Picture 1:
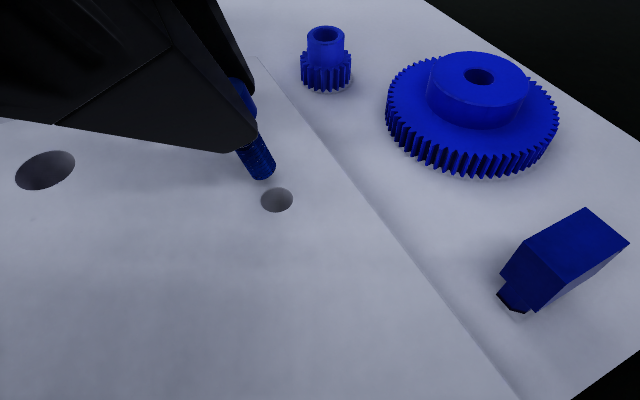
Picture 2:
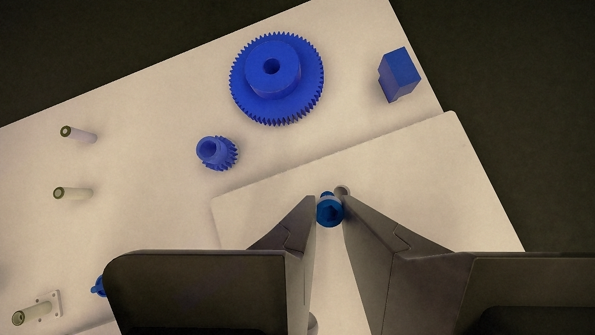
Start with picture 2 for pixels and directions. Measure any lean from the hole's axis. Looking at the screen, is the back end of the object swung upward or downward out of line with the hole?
downward
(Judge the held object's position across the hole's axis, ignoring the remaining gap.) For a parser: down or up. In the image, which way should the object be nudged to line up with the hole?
up
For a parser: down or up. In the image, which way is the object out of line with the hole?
down
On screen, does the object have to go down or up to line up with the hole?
Up
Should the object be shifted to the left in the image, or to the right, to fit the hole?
It should be shifted to the right.
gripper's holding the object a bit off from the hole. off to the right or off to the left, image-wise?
to the left
